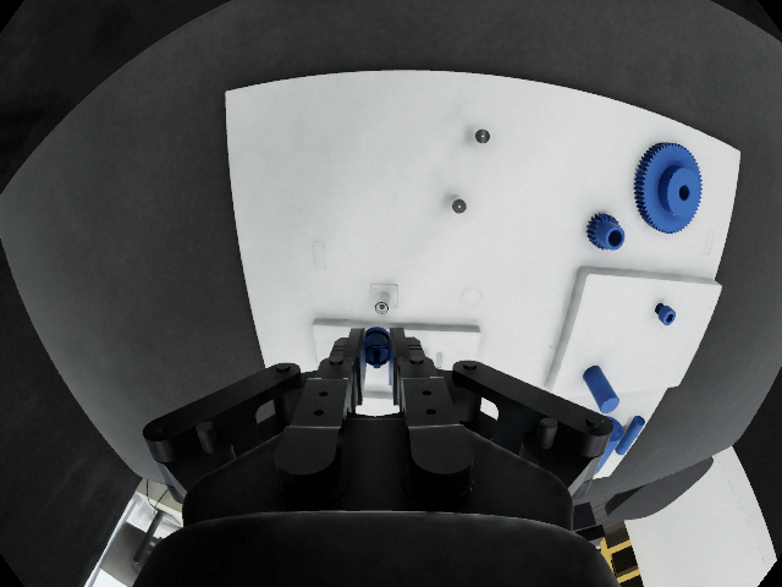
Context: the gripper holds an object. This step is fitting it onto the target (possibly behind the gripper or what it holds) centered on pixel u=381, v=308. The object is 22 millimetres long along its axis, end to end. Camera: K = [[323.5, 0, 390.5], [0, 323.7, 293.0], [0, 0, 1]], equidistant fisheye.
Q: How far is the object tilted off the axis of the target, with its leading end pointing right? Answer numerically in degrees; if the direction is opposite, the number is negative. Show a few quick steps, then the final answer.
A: Leading end at (376, 337)
20 mm back along its center line: (376, 363)
If it were straight, that would be at (371, 362)
The difference has a component of 5.3 px right
At about 2.18 px/mm, that's 5.3 / 2.18 = 2.4 mm
Its rear end leans asin(2.4 / 20) = 7° that way, so its leading end points left
Final answer: -7
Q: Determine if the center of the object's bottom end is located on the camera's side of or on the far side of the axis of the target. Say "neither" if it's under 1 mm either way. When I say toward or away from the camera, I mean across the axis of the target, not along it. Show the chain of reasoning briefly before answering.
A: Leading end at (376, 337), target at (381, 308)
Gap along the axis ≈ 36.0 mm
Pushed straight on, it lands at (384, 304)
Its miss has a component of 4.5 px towards the camera
Scale that way ≈ 1.43 px/mm
Offset = 4.5 / 1.43 = 3.1 mm
Final answer: camera's side
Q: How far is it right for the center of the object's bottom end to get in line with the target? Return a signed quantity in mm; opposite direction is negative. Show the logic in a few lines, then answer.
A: Leading end at (376, 337), target at (381, 308)
Gap along the axis ≈ 36.0 mm
Pushed straight on, it lands at (384, 304)
Its miss has a component of 1.6 px right
Scale that way ≈ 1.64 px/mm
Offset = 1.6 / 1.64 = 1.0 mm
Final answer: -1.0
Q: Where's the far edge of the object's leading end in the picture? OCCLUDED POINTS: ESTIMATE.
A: (374, 348)
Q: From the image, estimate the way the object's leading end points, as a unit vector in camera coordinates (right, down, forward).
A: [-0.03, -0.47, 0.88]
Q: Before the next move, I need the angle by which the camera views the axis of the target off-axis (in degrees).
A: 30
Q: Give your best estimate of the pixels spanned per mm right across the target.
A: 1.6
